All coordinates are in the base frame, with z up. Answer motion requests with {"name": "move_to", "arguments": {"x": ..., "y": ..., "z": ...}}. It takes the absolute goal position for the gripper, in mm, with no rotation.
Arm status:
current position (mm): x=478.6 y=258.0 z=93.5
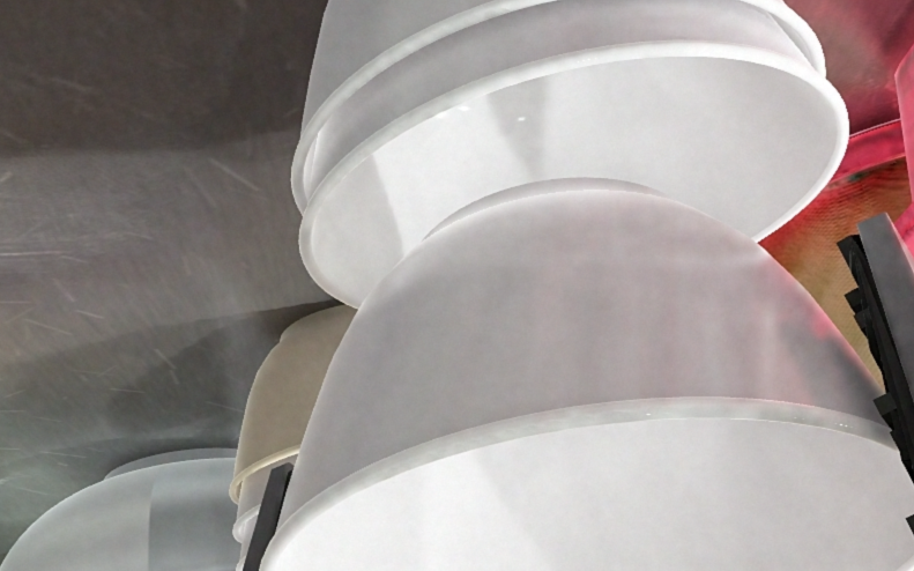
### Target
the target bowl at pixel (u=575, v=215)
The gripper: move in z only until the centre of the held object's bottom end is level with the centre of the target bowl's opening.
{"name": "move_to", "arguments": {"x": 478.6, "y": 258.0, "z": 83.7}}
